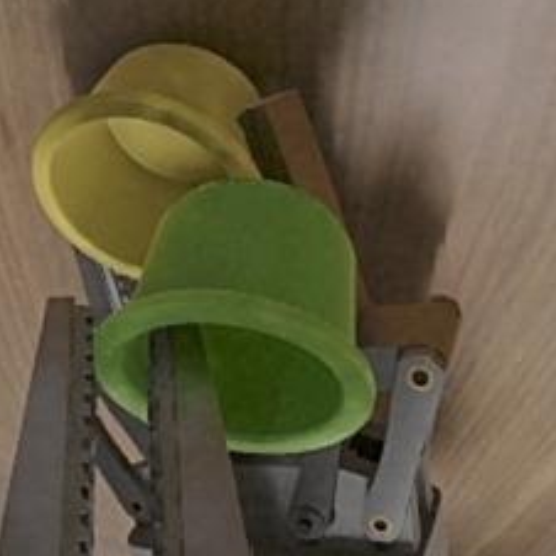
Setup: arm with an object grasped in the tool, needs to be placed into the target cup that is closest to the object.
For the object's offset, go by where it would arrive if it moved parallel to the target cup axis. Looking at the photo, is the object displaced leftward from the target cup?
No

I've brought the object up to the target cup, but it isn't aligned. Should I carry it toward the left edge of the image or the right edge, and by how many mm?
The left edge, 25 mm

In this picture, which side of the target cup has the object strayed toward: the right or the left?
It has strayed toward the right.

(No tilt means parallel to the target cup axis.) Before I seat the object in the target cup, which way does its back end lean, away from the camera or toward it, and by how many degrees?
Away from the camera, by 3 degrees.

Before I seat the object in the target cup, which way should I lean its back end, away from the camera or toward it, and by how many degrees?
Toward the camera, by 3 degrees.

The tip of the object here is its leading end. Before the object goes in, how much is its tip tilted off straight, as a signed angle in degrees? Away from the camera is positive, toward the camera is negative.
-3°

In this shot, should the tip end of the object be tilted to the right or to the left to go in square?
It should be tilted to the right.

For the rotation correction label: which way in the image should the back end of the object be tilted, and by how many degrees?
Left, 5°

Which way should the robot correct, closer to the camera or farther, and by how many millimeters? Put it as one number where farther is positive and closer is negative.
+11 mm
